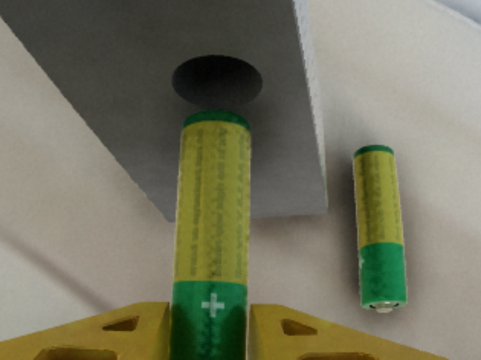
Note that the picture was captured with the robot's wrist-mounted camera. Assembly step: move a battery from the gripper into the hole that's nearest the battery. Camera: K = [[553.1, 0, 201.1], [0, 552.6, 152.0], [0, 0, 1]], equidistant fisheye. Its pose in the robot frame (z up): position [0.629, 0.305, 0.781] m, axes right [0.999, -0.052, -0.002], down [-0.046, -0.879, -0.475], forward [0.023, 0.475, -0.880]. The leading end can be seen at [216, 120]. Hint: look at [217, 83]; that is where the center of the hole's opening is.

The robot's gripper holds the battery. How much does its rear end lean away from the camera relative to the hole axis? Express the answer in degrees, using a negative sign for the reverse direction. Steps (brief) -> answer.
If it were straight, the battery would be seen about 58° from end-on
It's seen about 66° from end-on
Its rear end leans 66 - 58 = 8° further from the camera, so its leading end points nearer to the camera
Answer: 8
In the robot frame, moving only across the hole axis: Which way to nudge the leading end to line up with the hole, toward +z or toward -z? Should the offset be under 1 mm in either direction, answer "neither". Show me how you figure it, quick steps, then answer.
Move to the right ≈ -0.2 mm, along [0.99, -0.10, 0.00]
Move further from the camera ≈ -9.4 mm, along [0.00, 0.00, -1.00]
z: -0.2 × 0.0 + -9.4 × -1.0 = 9.4 mm
Answer: +z
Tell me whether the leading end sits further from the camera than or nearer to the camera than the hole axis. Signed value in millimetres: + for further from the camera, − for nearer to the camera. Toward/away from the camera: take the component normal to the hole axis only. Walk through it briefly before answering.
Leading end at [216, 120], hole at [217, 83]
Gap along the axis ≈ 2.3 mm
Pushed straight in, it lands at [216, 110]
Its miss has a component of 27.4 px further from the camera
Scale that way ≈ 2.92 px/mm
Offset = 27.4 / 2.92 = 9.4 mm
Answer: 9.4
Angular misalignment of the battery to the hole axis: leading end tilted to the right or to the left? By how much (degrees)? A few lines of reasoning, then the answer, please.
Leading end at [216, 120]
30 mm back along its center line: [210, 272]
If it were straight, that would be at [209, 268]
The difference has a component of 1.0 px to the right
At about 5.66 px/mm, that's 1.0 / 5.66 = 0.2 mm
Its rear end leans asin(0.2 / 30) = 0° that way
Answer: 0°
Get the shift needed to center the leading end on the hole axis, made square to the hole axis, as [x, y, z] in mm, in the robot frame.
[-0.2, 0.0, 9.4]
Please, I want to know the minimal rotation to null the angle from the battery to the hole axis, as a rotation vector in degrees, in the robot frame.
[-7, 1, 0]
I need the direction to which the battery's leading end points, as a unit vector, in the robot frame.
[0.10, 0.99, 0.13]
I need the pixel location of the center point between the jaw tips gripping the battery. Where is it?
[207, 324]
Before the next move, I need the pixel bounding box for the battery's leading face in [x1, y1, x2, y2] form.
[182, 105, 250, 134]
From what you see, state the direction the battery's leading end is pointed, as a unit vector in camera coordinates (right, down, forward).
[0.04, -0.93, 0.36]
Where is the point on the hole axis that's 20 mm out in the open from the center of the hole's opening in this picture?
[212, 181]
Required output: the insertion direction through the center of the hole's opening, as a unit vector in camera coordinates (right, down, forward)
[0.05, -0.88, 0.47]
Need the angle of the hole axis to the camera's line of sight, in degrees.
54°
